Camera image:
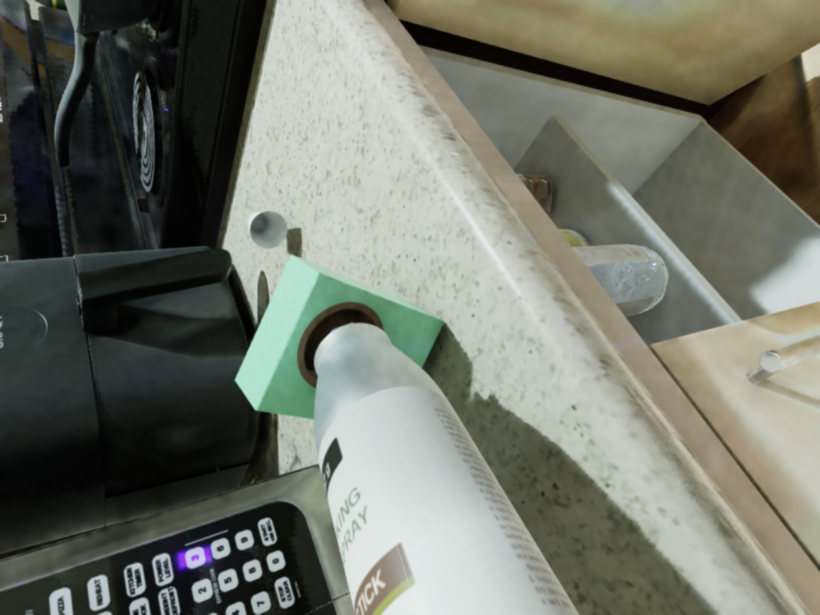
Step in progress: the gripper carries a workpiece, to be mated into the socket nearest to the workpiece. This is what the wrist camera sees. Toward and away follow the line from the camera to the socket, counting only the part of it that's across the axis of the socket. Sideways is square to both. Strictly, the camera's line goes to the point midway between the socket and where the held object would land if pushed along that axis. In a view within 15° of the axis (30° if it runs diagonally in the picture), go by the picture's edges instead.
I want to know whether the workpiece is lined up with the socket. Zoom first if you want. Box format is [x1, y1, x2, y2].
[250, 210, 650, 610]
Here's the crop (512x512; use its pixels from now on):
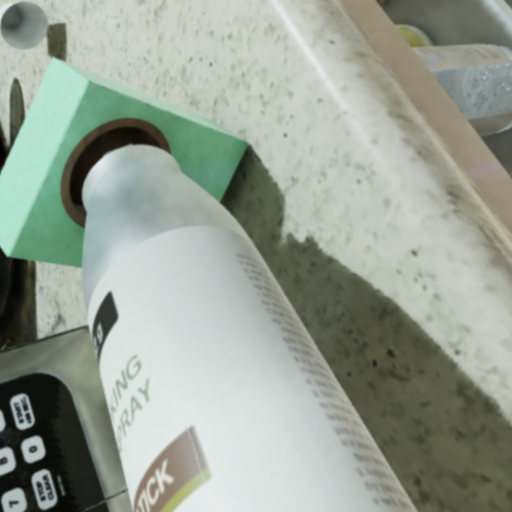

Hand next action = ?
Tilt the workpiece's back end 16 degrees toward the top of the picture and 5 degrees to the far side, pivoting on its leading end. Shift the workpiece 3 mm toward the bottom of the picture and 5 mm to the far side. Then slide it straight in.

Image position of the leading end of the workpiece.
(126, 173)

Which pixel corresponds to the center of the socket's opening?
(118, 176)

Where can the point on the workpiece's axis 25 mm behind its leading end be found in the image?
(142, 213)

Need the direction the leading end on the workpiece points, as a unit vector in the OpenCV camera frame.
[-0.32, -0.48, 0.82]

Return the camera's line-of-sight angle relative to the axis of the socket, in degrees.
38

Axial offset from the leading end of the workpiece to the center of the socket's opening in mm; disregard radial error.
9 mm

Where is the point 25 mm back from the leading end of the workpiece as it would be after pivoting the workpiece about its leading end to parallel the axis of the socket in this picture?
(161, 202)

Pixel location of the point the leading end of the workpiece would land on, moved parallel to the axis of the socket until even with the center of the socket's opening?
(115, 164)
